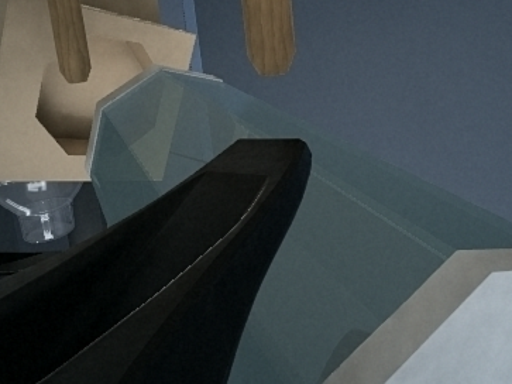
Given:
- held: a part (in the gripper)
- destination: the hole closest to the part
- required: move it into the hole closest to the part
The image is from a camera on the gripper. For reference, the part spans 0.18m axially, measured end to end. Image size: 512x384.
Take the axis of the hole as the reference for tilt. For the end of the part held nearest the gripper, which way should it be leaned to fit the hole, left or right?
right
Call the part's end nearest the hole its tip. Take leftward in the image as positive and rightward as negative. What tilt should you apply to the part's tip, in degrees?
9.9°
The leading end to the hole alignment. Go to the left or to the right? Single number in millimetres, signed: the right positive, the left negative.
-4.4
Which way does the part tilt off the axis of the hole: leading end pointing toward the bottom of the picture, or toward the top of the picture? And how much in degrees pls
3.5 deg down
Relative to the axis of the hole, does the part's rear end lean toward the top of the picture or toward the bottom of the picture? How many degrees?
3.5 deg up
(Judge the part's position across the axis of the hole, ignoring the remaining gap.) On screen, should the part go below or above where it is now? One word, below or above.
above
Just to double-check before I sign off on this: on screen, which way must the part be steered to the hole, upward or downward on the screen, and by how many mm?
Upward, 3.8 mm
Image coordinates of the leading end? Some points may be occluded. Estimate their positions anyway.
(168, 142)
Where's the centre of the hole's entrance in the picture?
(105, 98)
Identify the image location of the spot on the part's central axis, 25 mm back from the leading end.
(183, 159)
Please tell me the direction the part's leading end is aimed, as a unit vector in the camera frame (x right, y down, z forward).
[-0.45, -0.25, 0.86]
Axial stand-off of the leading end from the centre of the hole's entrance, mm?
80.6 mm
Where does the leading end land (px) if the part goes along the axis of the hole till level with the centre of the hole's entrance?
(112, 102)
